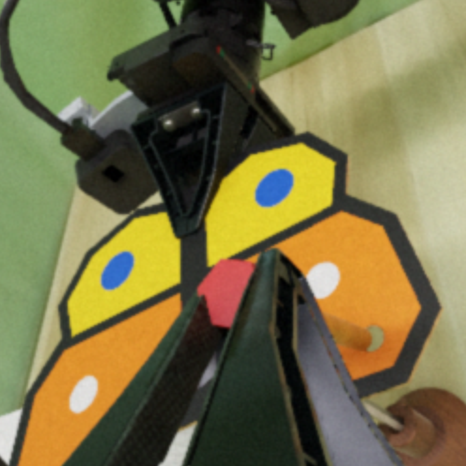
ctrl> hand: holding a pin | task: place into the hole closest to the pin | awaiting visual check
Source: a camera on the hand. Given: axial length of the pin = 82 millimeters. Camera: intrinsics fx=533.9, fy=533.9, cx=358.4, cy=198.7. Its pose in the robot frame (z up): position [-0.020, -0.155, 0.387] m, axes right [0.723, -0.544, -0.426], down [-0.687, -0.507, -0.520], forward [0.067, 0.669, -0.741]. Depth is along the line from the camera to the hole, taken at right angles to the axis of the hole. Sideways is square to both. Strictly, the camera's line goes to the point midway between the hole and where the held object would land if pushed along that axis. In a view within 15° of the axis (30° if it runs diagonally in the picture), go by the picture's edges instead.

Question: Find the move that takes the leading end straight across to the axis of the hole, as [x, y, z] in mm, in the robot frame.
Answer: [2.3, 0.5, 0.0]
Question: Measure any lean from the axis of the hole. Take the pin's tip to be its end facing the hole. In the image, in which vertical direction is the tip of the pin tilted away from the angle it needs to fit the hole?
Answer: Up
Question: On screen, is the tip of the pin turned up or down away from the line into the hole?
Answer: up
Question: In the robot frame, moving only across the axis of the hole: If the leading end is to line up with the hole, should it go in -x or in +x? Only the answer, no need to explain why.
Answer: +x
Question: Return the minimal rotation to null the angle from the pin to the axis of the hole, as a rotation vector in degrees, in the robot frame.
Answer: [-11, 5, 0]
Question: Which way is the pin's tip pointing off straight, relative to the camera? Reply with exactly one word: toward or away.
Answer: away
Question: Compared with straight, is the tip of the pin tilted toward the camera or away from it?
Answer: The tip is tilted 10° away from the camera.
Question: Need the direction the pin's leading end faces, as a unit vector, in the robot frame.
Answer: [0.08, 0.19, -0.98]
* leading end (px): (362, 340)
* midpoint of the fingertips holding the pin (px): (248, 283)
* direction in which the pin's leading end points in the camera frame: [0.37, 0.36, 0.86]
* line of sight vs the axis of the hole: 31°
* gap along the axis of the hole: 4 mm
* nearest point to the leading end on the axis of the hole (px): (366, 334)
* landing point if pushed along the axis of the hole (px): (367, 343)
